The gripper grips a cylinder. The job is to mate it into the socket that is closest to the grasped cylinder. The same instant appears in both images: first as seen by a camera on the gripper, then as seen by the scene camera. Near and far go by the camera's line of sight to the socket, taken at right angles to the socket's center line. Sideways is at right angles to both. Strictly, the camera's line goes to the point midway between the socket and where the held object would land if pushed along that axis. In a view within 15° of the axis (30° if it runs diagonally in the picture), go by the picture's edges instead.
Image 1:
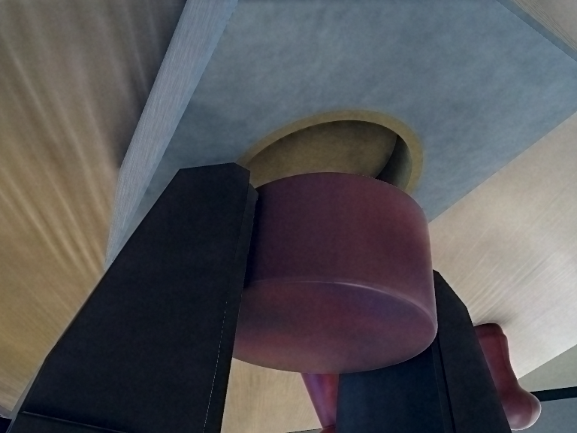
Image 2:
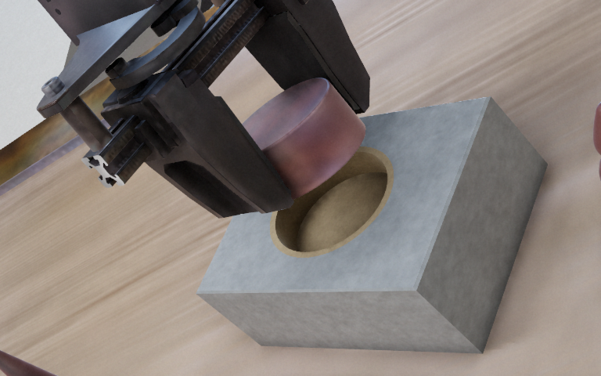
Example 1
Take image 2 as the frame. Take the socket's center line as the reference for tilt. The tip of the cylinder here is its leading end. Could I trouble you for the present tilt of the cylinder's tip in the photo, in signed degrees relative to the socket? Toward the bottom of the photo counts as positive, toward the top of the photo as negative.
+6°

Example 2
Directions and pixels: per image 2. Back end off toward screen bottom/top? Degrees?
Toward screen top, 6°

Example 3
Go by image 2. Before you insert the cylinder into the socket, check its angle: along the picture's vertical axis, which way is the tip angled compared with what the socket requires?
Down

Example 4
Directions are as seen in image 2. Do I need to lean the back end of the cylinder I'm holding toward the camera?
Yes.

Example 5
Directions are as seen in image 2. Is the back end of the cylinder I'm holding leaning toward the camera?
No.

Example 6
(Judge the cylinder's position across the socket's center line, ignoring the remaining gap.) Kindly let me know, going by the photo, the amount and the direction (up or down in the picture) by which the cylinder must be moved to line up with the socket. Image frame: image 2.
Down, 4.5 mm

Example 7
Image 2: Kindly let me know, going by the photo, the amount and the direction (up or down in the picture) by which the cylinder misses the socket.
Up, 4.5 mm

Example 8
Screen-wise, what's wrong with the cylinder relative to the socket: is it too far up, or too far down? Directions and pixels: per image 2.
It's too far up on the screen.
